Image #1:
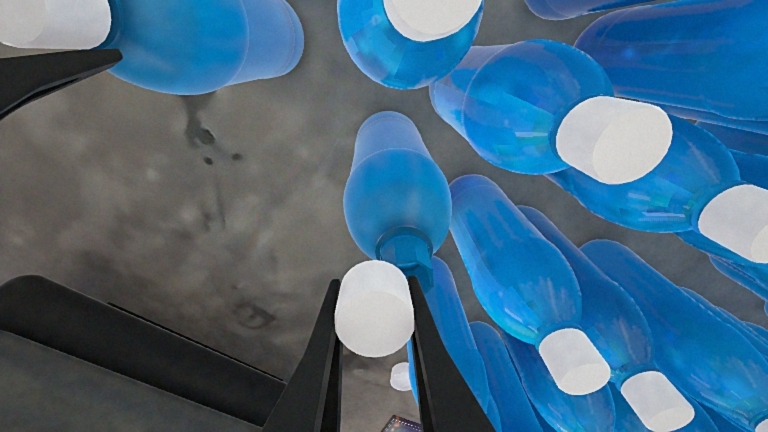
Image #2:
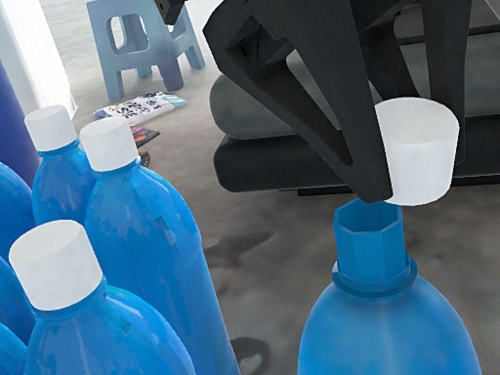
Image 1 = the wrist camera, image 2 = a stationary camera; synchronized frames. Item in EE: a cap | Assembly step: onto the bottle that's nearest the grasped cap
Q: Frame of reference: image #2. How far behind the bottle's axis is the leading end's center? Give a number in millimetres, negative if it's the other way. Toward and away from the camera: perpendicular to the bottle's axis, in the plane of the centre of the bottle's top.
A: +7.9

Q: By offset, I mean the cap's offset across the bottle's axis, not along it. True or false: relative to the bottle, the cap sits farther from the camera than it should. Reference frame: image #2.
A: True

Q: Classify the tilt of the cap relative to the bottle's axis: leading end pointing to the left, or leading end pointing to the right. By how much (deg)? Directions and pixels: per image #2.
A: left, 7 degrees

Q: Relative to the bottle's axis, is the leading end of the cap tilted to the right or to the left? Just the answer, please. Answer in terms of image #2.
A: left

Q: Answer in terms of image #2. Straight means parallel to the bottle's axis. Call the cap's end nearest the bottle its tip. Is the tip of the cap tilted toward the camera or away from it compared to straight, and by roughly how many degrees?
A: Away from the camera, 10°
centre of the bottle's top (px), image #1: (408, 281)
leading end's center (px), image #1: (374, 292)
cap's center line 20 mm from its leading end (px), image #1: (374, 318)
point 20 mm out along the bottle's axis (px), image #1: (413, 312)
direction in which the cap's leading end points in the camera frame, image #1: [-0.03, -0.27, 0.96]
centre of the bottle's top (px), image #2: (367, 214)
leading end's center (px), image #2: (404, 177)
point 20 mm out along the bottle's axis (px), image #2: (361, 165)
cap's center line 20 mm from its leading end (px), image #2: (408, 129)
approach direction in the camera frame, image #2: [0.20, 0.86, 0.46]
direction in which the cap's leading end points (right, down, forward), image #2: [0.11, 0.77, 0.62]
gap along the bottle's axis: 9.5 mm
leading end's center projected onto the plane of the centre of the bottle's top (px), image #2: (406, 200)
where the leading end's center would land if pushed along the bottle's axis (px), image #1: (374, 278)

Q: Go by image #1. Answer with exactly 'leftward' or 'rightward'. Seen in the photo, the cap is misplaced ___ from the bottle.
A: leftward

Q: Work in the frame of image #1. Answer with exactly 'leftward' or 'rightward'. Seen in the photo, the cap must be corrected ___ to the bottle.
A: rightward
